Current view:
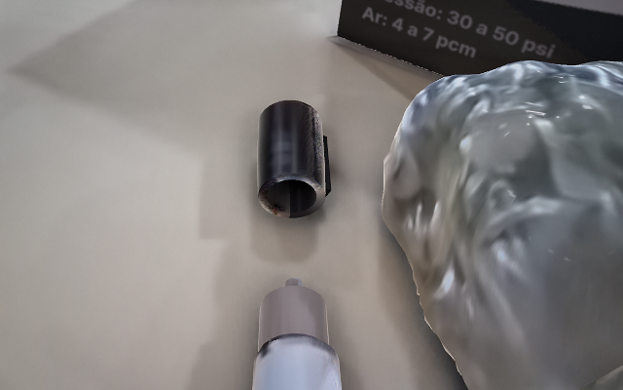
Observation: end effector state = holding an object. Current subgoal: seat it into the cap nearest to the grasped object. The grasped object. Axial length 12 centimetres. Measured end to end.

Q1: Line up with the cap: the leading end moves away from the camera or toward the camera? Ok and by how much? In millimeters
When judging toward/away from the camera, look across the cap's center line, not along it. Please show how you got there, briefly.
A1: Leading end at x=293, y=280, cap at x=291, y=196
Gap along the axis ≈ 26.2 mm
Pushed straight in, it lands at x=292, y=203
Its miss has a component of 6.5 px away from the camera
Scale that way ≈ 2.42 px/mm
Offset = 6.5 / 2.42 = 2.7 mm
=> 2.7 mm toward

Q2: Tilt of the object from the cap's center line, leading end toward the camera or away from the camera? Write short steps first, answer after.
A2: Leading end at x=293, y=280
20 mm back along its center line: x=294, y=344
If it were straight, that would be at x=294, y=353
The difference has a component of 7.8 px toward the camera
At about 2.17 px/mm, that's 7.8 / 2.17 = 3.6 mm
Its tail end leans asin(3.6 / 20) = 10° that way, so its leading end points away from the camera
=> away
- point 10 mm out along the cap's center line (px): x=292, y=224
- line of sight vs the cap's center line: 47°
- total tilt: 10°
